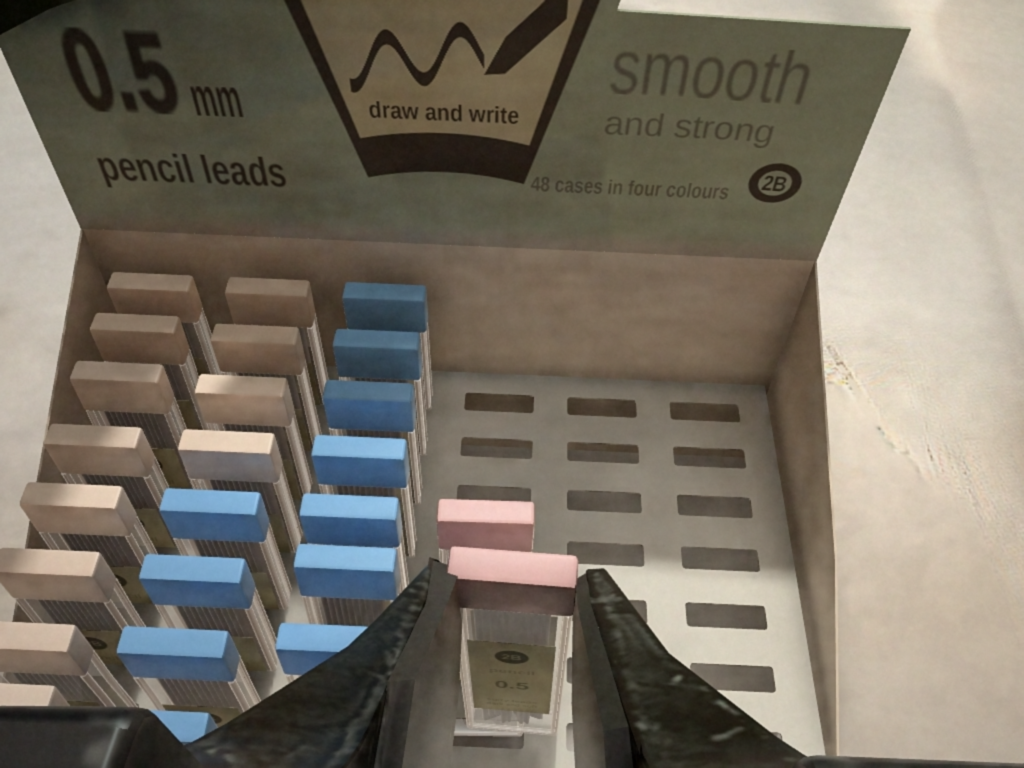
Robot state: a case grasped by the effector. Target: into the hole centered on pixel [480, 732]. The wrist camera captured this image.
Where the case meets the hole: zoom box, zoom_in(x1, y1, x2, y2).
zoom_in(370, 488, 650, 768)
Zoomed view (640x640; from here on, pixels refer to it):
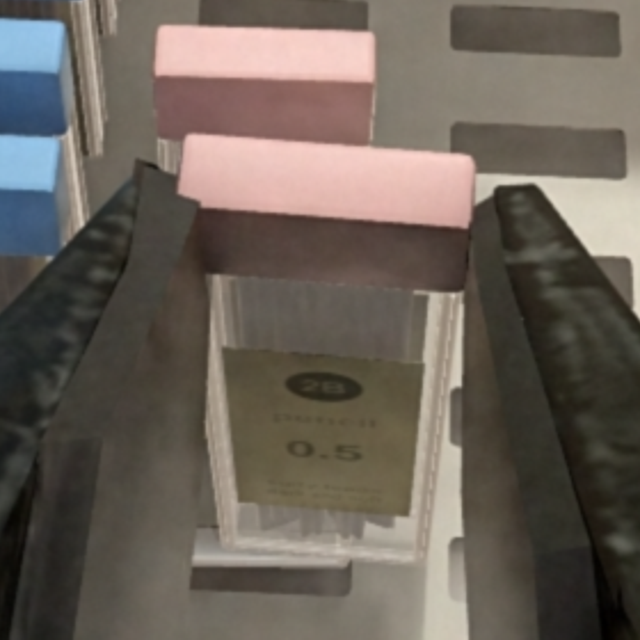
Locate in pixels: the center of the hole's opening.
(252, 559)
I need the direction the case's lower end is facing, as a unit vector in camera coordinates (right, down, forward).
[0.00, 0.57, 0.82]
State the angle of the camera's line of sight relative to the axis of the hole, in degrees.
20°
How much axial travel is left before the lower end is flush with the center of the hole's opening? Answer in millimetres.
3.0 mm
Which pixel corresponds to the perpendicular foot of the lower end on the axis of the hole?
(252, 547)
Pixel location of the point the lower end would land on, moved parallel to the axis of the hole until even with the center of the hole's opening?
(325, 541)
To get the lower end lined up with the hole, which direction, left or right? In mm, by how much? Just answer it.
Left, 6.4 mm
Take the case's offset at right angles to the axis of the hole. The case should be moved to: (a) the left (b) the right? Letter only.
a
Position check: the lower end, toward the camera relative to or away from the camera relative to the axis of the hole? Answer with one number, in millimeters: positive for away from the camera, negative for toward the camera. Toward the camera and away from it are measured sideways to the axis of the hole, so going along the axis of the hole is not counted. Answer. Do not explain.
1.9
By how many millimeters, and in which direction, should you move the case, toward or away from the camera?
1.9 mm toward the camera
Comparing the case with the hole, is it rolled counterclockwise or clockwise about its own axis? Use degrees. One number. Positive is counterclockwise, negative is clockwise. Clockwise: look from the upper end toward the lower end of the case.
-3
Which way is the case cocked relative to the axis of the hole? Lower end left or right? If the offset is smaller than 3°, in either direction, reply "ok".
ok
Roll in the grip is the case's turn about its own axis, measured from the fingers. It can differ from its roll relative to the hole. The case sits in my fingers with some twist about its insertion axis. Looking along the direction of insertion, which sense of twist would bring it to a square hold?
Counterclockwise
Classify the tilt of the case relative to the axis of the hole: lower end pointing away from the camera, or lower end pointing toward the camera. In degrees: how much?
Away, 4°
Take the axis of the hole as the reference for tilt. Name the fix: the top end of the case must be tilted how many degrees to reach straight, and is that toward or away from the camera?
4 degrees away from the camera
